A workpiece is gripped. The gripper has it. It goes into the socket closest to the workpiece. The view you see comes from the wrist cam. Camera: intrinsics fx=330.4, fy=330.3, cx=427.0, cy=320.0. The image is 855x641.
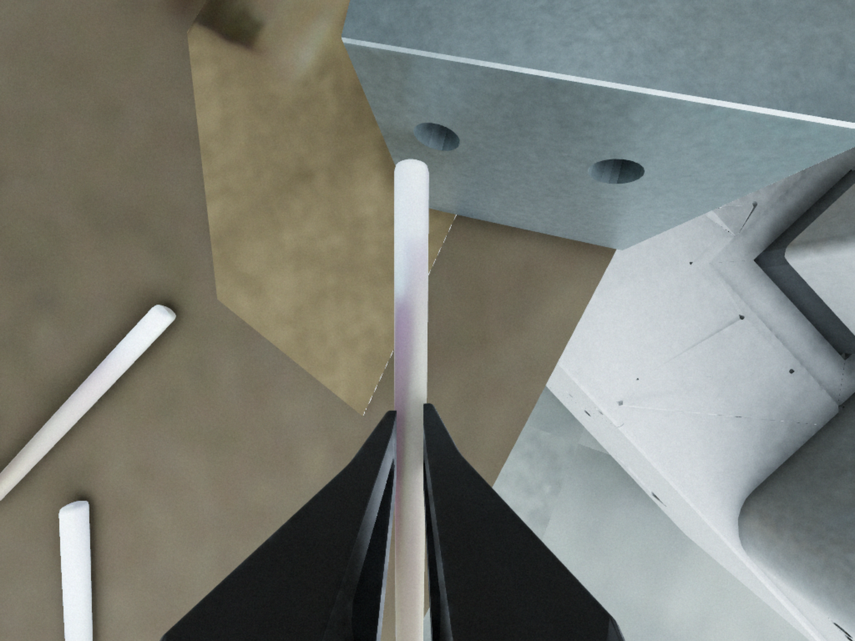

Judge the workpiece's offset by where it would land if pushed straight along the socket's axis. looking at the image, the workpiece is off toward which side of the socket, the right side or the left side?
the left side
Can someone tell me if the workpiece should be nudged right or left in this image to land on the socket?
It should be nudged right.
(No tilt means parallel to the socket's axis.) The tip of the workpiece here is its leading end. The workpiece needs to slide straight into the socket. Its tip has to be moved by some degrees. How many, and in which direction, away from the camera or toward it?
5 degrees, toward the camera.
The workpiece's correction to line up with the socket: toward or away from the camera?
Toward
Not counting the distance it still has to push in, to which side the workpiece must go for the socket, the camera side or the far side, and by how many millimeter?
To the camera side, 3 mm.
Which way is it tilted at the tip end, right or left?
left
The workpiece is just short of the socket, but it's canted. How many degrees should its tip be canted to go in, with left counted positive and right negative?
-13°
